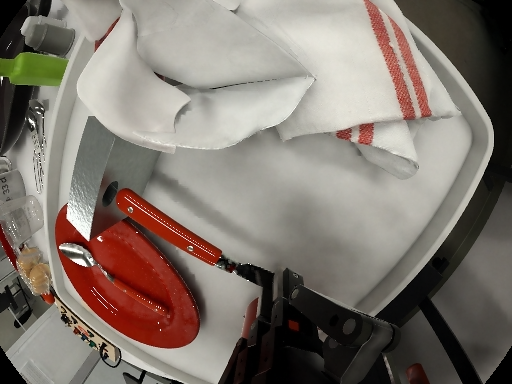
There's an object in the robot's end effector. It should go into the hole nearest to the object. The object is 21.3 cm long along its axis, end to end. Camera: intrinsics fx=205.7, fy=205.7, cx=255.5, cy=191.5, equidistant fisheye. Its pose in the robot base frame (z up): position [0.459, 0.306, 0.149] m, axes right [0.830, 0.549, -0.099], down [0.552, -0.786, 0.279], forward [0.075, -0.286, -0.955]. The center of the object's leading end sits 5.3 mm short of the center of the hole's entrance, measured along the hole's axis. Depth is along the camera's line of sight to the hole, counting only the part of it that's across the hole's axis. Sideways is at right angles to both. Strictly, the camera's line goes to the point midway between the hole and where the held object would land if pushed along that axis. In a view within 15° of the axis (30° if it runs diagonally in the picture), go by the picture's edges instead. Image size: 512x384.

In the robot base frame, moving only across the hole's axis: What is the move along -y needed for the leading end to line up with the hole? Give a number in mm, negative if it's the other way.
3
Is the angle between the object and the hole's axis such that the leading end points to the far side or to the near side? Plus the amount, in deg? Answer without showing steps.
near side, 4°
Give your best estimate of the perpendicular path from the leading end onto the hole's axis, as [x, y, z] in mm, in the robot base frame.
[0.0, -3.2, 2.0]
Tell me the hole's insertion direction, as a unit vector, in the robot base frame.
[-1.00, 0.00, 0.00]
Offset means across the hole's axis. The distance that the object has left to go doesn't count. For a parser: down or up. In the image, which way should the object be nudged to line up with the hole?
down
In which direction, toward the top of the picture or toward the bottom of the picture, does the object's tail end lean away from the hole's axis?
up
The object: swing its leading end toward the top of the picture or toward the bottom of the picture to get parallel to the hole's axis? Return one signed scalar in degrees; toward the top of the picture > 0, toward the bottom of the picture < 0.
3
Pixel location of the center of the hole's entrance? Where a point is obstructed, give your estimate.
(110, 194)
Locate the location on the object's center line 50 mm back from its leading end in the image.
(172, 231)
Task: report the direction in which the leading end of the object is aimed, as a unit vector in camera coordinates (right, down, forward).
[-0.83, -0.53, -0.16]
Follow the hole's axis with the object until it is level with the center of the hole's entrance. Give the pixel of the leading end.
(112, 190)
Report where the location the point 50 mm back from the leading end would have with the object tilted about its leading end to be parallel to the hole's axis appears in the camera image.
(169, 234)
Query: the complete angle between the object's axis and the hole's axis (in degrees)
5°
